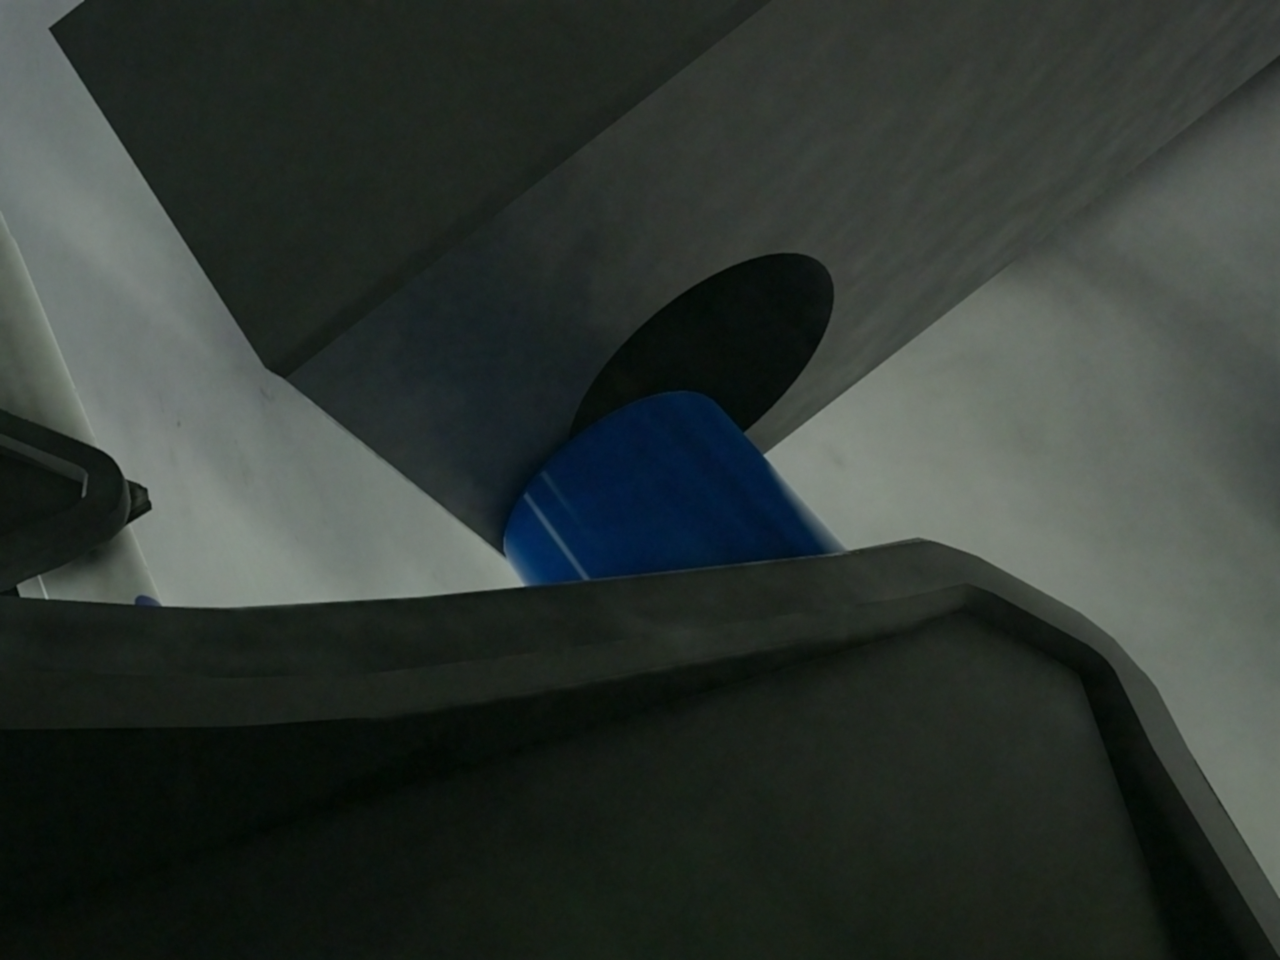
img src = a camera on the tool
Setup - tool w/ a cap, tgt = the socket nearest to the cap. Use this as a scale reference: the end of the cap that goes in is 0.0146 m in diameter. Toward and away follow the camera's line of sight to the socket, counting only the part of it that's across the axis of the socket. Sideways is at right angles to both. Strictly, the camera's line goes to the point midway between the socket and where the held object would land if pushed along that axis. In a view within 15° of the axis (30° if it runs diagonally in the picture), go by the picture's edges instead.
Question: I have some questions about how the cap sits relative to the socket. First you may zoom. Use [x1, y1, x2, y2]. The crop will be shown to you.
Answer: [260, 80, 930, 750]
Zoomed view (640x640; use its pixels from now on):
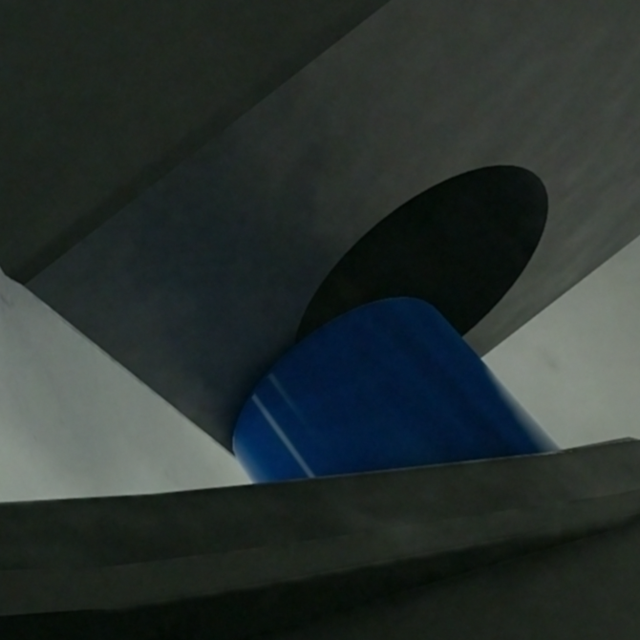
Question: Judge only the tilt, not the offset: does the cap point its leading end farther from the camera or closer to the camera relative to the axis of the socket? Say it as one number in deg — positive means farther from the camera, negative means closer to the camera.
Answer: 1
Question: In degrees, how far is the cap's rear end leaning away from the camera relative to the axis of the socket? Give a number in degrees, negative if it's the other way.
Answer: -1
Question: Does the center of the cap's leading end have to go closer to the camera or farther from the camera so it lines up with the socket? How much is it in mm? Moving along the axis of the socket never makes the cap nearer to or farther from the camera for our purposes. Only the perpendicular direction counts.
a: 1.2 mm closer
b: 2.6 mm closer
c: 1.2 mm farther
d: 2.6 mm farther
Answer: b
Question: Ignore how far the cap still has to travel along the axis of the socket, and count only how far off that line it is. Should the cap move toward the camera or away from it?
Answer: toward
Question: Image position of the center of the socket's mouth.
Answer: [424, 285]
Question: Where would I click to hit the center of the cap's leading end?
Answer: [337, 385]
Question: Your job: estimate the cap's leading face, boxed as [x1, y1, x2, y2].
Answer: [228, 293, 439, 468]
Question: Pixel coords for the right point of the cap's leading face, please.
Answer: [435, 307]
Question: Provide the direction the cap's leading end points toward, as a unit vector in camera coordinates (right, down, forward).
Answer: [-0.55, -0.71, 0.44]
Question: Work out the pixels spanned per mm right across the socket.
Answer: 18.4
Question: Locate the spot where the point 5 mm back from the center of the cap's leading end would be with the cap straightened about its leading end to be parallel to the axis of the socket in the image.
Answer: [387, 450]
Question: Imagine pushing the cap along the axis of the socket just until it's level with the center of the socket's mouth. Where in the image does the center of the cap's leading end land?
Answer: [336, 383]
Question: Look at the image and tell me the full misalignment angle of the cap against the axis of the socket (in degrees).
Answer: 1 degree
